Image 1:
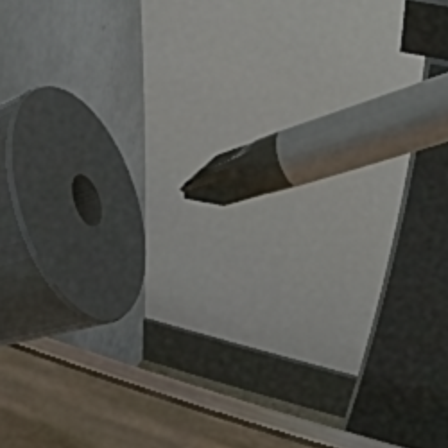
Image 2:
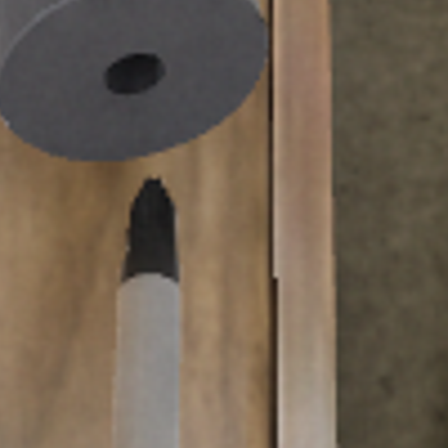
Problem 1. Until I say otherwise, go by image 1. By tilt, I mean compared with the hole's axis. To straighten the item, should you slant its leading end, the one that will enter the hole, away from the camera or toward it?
toward
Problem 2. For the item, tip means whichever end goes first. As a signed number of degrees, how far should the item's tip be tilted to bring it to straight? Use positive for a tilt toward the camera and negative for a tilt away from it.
+13°
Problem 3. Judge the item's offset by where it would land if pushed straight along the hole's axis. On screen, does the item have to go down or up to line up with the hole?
Up
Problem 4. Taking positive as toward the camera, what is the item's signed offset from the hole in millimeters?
-0.8 mm
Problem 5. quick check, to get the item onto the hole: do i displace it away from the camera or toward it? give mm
toward the camera, 0.8 mm
